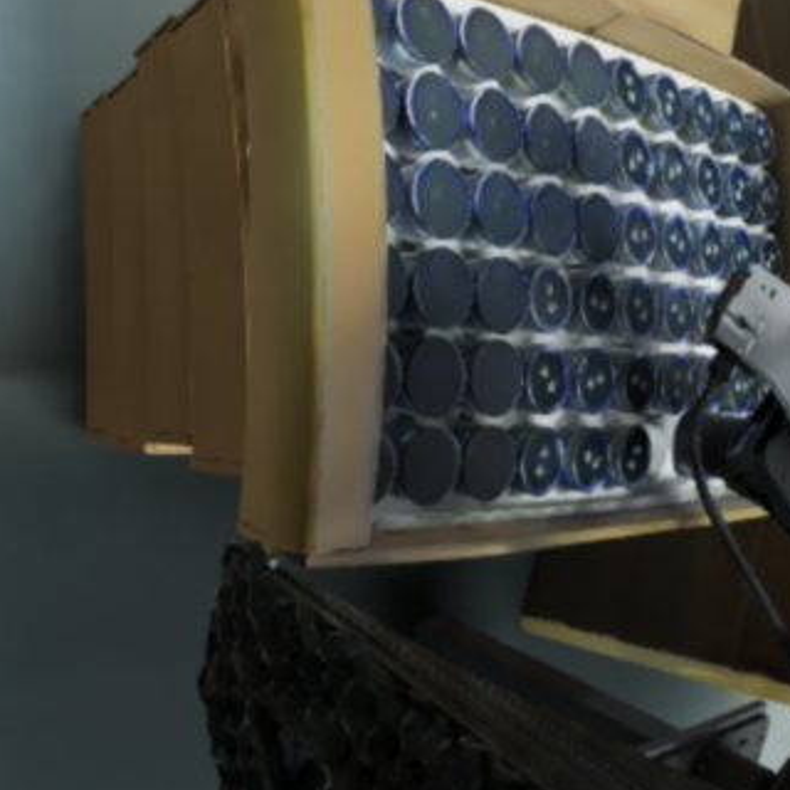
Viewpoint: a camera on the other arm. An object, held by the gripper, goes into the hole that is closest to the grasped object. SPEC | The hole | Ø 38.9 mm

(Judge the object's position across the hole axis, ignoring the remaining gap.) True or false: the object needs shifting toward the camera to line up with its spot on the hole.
True

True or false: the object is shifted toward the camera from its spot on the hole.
False

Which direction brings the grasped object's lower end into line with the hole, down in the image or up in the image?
down

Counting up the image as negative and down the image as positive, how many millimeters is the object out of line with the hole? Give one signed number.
-11.5 mm

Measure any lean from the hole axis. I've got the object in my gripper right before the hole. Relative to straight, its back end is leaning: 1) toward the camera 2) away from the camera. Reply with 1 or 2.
1

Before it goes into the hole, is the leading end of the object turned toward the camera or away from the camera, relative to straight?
away

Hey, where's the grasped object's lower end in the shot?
(689, 438)

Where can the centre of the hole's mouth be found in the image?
(651, 451)

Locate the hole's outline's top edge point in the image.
(655, 420)

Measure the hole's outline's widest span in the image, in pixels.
62 px

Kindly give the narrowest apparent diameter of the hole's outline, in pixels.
32 px

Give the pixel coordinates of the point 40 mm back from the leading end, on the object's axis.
(732, 448)

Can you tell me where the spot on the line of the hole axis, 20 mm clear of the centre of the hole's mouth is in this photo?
(673, 455)

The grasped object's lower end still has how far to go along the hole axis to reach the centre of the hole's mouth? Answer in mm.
24.8 mm

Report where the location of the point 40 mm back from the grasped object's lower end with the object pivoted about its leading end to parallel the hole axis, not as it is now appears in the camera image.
(736, 446)

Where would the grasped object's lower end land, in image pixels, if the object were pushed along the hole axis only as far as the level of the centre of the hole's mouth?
(661, 434)

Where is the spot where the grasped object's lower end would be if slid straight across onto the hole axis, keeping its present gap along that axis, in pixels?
(679, 456)
